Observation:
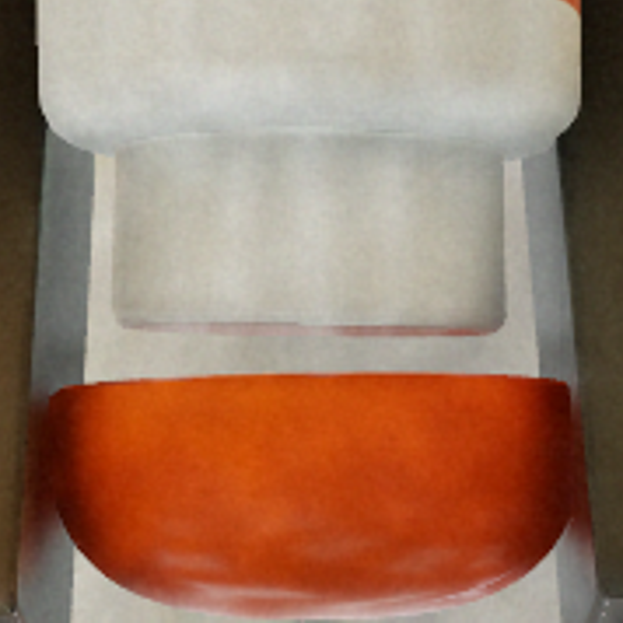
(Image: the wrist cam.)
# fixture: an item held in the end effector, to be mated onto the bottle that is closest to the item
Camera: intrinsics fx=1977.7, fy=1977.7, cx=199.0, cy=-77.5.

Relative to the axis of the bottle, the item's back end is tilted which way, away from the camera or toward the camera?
toward
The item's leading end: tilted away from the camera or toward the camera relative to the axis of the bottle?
away
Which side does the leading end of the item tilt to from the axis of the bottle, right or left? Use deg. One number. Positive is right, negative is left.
-2
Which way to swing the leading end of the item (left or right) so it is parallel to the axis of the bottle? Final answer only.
right
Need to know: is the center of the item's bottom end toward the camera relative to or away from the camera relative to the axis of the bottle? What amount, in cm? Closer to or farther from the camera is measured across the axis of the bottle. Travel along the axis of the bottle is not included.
Unclear from this view: somewhere between 0.20 cm toward and 2.30 cm away. I'd look again from closer, or from another side.
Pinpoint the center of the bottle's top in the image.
(307, 331)
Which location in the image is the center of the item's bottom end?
(311, 389)
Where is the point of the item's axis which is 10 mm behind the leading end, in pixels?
(316, 575)
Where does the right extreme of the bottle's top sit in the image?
(508, 334)
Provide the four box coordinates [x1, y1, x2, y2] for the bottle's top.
[111, 323, 507, 338]
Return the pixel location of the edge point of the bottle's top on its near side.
(307, 324)
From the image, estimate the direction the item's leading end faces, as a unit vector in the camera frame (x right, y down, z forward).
[-0.01, -0.96, 0.29]
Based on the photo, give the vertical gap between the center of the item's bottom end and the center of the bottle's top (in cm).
0.31 cm
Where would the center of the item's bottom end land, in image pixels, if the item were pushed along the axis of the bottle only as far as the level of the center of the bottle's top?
(311, 332)
